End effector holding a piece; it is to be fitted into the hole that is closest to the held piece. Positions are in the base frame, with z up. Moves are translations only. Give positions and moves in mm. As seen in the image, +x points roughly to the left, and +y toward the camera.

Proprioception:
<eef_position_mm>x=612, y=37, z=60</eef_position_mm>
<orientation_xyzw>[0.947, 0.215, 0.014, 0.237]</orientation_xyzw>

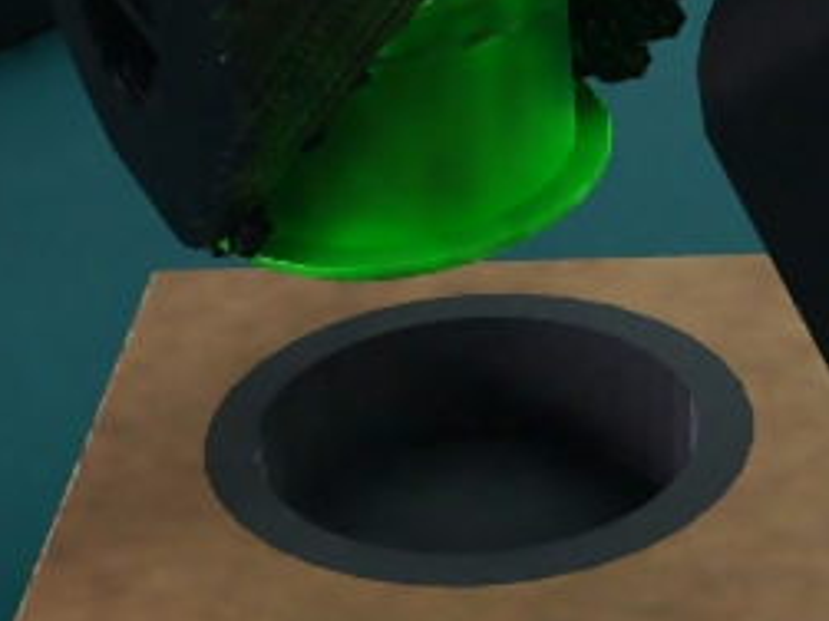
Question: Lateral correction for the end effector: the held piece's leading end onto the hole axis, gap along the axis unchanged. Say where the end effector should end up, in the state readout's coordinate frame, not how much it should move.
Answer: x=608, y=46, z=60
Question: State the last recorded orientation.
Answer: [0.947, 0.215, 0.014, 0.237]
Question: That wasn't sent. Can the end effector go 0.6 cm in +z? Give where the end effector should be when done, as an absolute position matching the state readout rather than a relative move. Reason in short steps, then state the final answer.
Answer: Now at x=612, y=37, z=60
Move by x=0, y=0, z=6
x: 612 + 0 = 612
y: 37 + 0 = 37
z: 60 + 6 = 66
Answer: x=612, y=37, z=66
